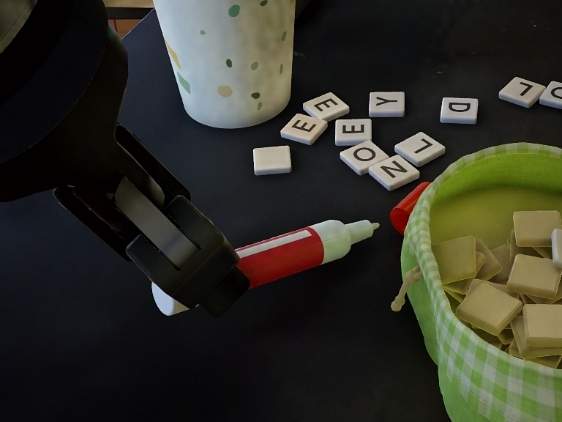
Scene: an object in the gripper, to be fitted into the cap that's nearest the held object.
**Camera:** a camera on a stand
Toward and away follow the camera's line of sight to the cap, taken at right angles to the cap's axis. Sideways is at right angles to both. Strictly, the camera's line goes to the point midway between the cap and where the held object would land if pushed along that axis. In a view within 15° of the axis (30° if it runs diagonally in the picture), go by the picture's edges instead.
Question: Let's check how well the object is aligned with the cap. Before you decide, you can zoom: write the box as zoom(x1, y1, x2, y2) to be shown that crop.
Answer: zoom(320, 170, 440, 290)
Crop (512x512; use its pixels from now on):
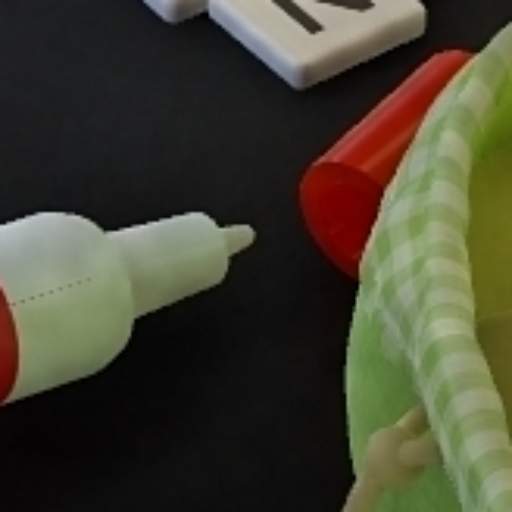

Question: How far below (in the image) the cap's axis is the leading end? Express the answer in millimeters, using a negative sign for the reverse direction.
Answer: -6.5

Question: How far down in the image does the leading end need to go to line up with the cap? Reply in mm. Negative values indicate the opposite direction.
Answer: 6.5

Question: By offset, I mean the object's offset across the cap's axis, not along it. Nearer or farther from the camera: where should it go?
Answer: nearer

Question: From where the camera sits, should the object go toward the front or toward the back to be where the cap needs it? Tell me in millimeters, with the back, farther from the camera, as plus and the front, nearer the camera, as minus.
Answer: -6.6 mm

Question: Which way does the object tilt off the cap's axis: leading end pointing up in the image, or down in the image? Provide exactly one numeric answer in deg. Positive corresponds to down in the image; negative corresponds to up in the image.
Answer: 16.2

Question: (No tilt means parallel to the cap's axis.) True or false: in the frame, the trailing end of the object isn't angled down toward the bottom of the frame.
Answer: True

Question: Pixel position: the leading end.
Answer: (250, 233)

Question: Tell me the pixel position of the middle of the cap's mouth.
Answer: (357, 225)

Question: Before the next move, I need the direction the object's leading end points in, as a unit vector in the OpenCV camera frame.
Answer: [0.82, -0.24, 0.52]

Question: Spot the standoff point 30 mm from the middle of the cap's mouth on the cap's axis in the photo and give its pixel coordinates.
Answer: (175, 371)

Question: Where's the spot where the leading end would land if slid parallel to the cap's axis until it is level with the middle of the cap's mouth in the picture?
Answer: (291, 201)

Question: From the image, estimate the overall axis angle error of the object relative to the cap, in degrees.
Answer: 16.4 degrees
